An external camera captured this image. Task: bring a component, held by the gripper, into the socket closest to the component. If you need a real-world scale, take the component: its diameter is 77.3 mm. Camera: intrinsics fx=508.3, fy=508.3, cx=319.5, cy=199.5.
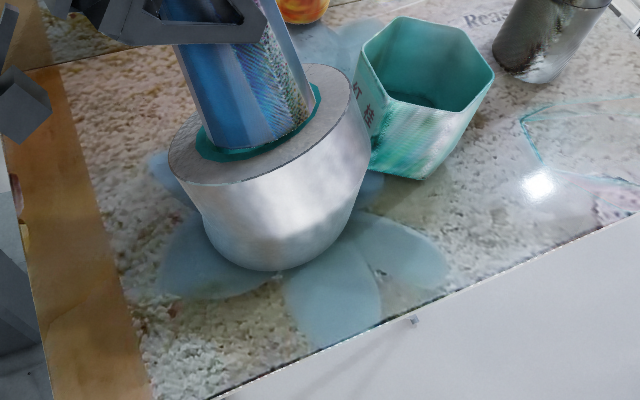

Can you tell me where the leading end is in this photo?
[261, 116]
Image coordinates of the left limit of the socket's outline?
[205, 142]
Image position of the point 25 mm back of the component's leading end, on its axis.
[248, 84]
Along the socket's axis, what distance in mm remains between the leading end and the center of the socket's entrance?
4.2 mm
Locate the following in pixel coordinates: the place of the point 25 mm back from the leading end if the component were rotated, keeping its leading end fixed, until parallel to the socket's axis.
[246, 85]
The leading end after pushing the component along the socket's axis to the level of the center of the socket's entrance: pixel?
[264, 121]
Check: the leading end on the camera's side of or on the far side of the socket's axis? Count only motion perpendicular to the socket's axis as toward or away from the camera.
camera's side
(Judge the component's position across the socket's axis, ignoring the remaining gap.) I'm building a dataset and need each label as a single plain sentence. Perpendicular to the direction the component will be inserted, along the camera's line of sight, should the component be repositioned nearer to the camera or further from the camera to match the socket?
It should be repositioned further from the camera.
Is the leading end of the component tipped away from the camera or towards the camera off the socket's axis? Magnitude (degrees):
1.0° towards
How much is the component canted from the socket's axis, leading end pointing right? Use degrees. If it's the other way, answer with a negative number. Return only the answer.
-3.9
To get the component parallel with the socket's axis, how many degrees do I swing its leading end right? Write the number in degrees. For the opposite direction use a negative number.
+3.9
